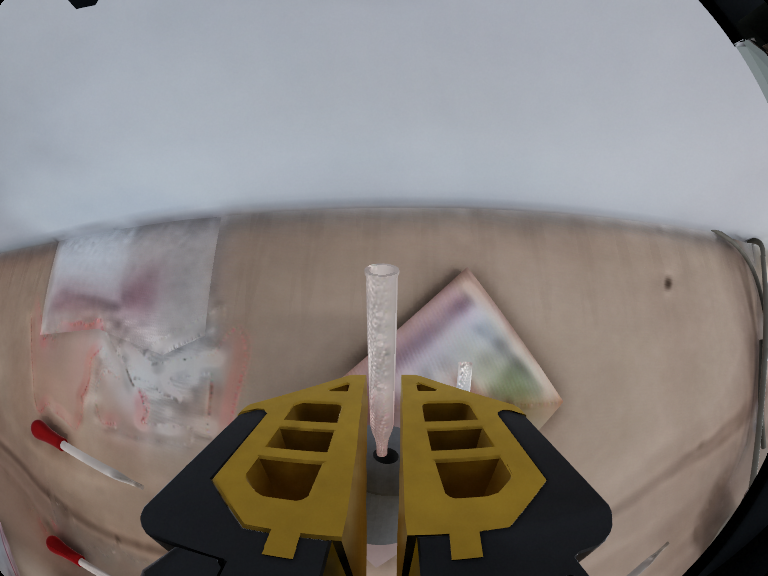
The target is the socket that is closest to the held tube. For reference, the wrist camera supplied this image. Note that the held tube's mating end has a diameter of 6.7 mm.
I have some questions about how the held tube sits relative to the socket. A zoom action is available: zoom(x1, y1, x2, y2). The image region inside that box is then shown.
zoom(340, 350, 470, 480)
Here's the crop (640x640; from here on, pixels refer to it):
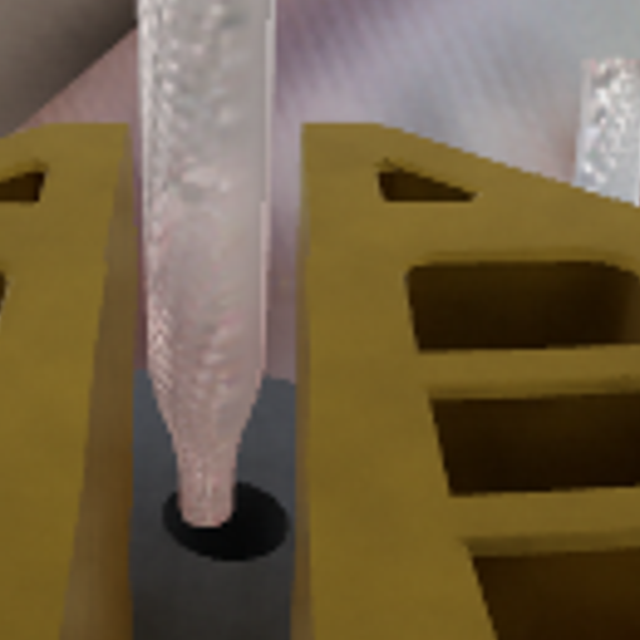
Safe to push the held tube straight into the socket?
Not yet. Tilt the held tube's rear end 5° right and 14° away from the camera, pivoting on its leading end. Move the held tube 0.0014 m right and 0.0018 m away from the camera. Then slide it straight in.
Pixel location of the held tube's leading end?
(206,506)
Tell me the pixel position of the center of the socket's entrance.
(225,519)
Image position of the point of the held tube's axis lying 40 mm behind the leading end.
(207,23)
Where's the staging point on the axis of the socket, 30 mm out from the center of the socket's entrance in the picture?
(288,132)
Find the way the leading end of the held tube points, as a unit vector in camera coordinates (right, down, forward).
[0.00, 0.90, 0.43]
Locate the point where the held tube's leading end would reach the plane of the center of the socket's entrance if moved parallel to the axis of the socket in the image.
(202,533)
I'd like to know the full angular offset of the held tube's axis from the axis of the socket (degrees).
15°
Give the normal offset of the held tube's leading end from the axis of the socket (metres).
0.0023 m
